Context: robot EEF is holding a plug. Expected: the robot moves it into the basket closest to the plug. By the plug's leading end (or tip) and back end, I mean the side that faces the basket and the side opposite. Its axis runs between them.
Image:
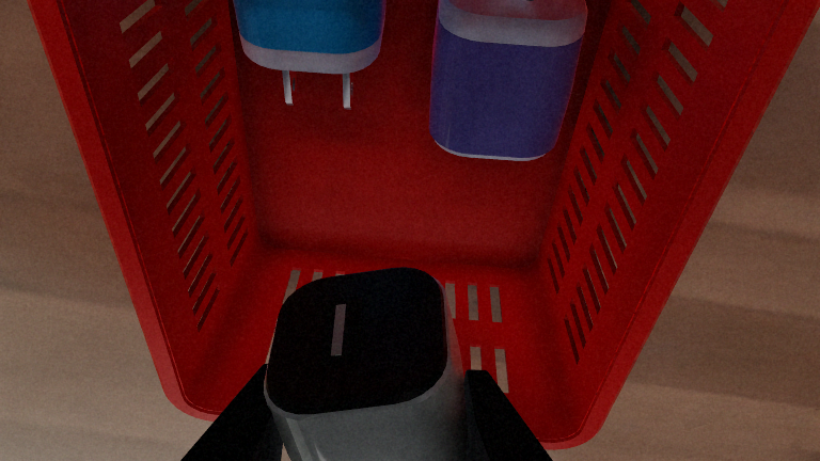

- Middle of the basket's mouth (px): (393, 250)
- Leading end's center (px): (379, 331)
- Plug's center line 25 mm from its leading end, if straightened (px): (365, 457)
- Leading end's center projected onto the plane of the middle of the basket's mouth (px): (384, 282)
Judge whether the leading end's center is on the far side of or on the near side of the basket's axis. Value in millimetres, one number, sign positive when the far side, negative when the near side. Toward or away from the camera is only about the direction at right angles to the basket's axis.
9
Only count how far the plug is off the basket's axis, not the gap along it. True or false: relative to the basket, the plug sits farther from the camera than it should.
True
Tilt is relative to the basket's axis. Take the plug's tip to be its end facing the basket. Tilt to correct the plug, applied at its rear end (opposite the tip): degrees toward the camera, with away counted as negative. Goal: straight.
-8°
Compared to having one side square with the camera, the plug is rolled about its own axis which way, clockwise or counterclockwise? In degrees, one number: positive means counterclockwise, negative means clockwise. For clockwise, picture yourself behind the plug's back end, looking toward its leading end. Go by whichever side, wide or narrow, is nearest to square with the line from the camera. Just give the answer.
13
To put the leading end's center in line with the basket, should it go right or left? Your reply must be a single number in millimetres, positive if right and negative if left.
1
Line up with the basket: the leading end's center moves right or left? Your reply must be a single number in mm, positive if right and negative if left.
1
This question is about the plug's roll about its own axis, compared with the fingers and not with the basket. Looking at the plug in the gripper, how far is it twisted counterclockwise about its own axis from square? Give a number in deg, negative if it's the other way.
13
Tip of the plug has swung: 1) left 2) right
1
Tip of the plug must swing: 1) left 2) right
2
